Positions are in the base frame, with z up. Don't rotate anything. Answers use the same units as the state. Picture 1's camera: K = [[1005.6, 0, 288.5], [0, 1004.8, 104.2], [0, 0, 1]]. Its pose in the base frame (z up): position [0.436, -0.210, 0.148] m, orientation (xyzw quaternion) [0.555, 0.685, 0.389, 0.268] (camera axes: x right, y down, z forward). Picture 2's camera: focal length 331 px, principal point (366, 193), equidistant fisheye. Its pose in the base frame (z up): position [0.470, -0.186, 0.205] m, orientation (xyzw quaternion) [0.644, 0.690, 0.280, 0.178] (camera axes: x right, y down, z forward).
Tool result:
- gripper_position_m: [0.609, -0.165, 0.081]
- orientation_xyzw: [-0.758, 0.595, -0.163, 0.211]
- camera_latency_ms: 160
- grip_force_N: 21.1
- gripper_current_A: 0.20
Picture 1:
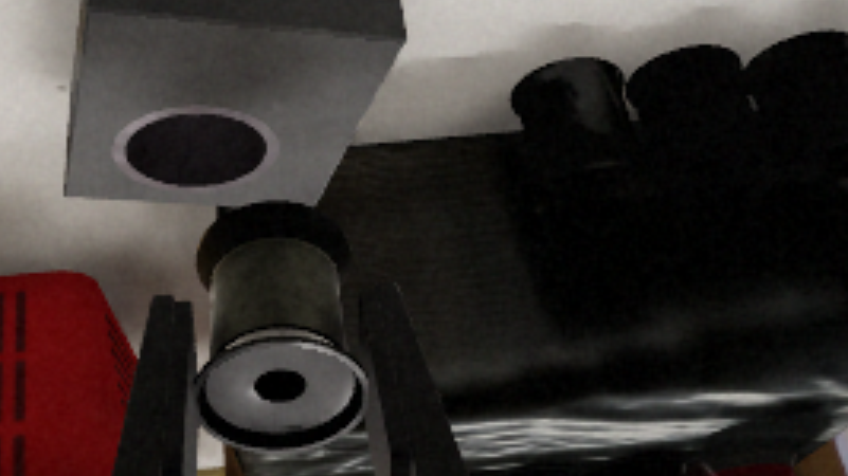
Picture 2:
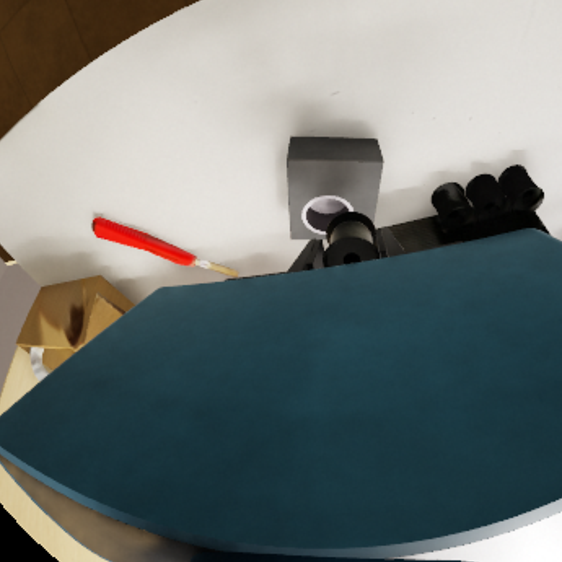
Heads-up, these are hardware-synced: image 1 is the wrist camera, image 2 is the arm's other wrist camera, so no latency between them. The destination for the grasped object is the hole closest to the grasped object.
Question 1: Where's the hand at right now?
[0.609, -0.165, 0.081]
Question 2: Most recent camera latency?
160 ms
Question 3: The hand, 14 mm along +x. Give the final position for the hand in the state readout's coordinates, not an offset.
[0.623, -0.165, 0.081]
